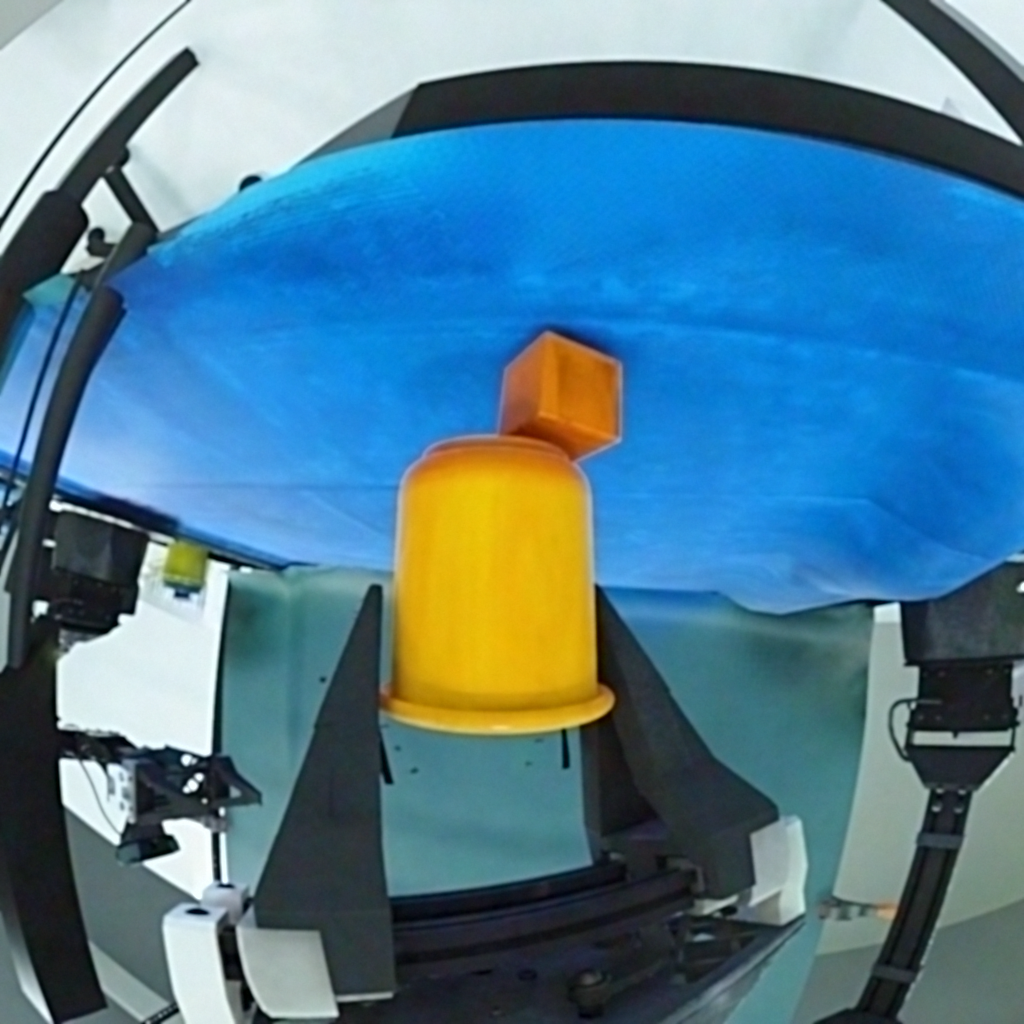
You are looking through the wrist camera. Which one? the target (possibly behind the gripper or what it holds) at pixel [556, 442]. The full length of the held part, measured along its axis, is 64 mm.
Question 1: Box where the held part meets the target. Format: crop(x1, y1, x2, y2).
crop(290, 320, 740, 770)
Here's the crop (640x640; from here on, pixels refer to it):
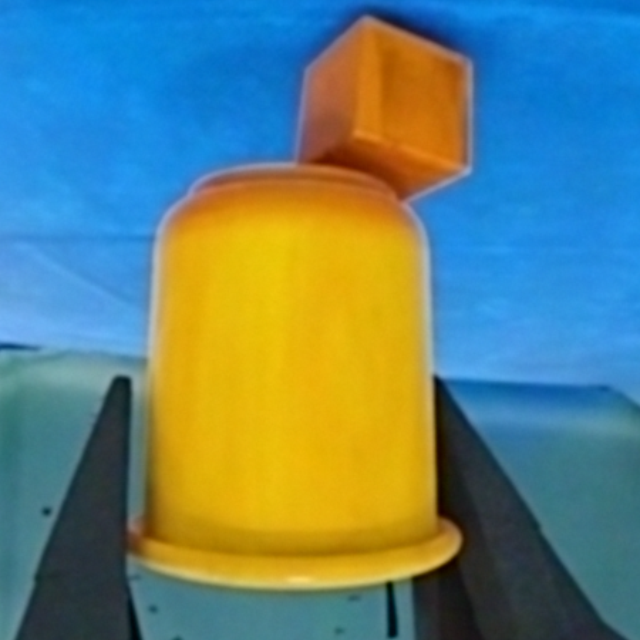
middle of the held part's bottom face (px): (292,196)
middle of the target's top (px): (379,174)
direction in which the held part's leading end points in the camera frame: [0.01, -0.98, 0.17]
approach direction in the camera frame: [0.09, -0.96, 0.25]
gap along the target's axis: 7.0 mm
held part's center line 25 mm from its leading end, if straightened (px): (278,329)
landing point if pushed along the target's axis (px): (296,162)

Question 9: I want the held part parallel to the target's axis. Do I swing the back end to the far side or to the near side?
near side

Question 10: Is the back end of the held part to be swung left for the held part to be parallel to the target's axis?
yes

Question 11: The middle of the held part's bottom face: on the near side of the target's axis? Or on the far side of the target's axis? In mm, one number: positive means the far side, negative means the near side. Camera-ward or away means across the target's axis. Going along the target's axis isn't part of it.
-2.1
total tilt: 7°
